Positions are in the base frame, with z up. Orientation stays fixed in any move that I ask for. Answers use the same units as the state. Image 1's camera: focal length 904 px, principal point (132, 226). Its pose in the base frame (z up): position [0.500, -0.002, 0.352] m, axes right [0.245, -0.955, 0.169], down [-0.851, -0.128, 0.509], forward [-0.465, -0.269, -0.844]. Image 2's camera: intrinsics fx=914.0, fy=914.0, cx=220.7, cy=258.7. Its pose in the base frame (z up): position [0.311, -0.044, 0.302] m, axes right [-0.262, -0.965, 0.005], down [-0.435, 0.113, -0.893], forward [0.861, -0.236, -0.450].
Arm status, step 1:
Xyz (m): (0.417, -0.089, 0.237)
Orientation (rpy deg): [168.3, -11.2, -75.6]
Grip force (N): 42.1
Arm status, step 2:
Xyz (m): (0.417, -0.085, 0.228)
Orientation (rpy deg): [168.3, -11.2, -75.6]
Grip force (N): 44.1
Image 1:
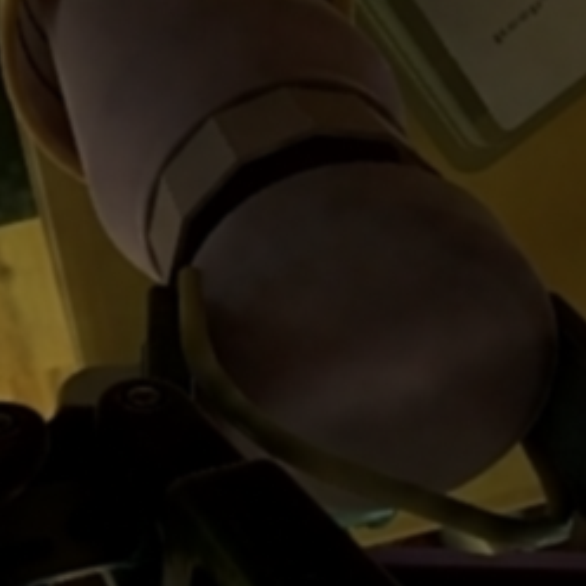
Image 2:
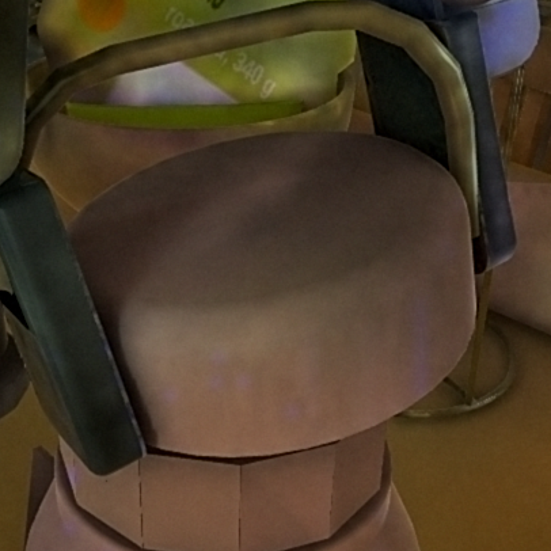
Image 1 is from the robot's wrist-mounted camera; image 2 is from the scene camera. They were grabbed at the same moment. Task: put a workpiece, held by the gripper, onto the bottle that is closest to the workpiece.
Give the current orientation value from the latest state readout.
[168.3, -11.2, -75.6]

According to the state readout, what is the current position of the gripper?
(0.417, -0.085, 0.228)

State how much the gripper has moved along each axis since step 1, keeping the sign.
(0.000, 0.004, -0.009)

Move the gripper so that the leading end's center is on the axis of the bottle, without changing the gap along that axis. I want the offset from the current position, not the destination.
(0.005, 0.006, 0.000)
